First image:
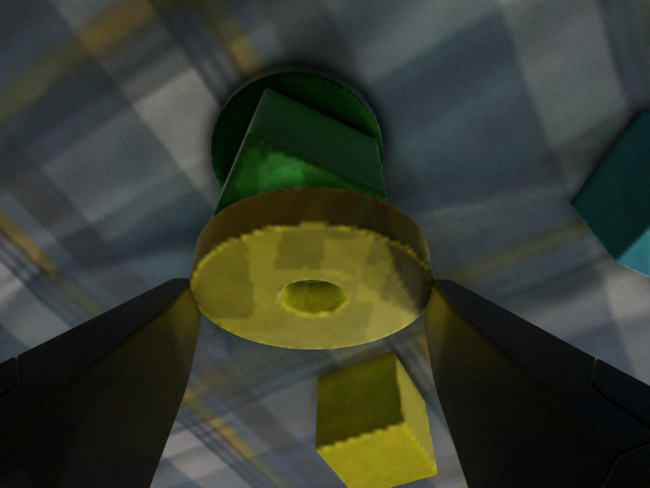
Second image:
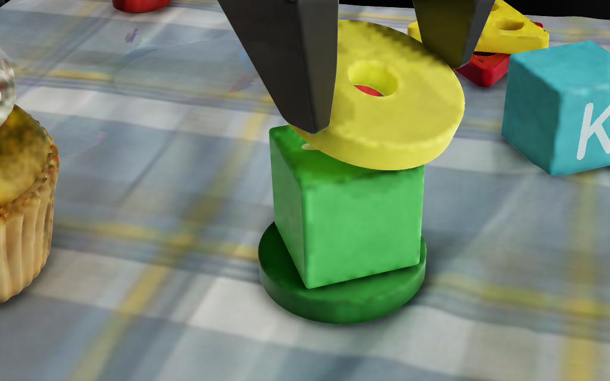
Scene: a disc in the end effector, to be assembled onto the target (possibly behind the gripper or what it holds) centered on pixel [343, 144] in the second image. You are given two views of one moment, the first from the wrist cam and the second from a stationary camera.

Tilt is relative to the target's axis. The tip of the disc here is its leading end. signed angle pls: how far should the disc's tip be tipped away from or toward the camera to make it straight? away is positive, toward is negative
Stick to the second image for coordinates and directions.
-13.6°
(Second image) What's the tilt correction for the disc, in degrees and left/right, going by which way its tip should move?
15.2° right
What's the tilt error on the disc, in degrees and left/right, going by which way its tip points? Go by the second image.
15.2° left
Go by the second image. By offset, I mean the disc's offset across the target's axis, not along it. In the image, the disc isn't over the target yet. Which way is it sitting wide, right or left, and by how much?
Right, 5.0 mm
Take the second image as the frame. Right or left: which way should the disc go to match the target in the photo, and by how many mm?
Left, 5.0 mm
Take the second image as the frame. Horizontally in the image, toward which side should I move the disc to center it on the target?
The left.
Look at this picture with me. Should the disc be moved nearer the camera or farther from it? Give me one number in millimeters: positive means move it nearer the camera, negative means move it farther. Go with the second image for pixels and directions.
+2.2 mm
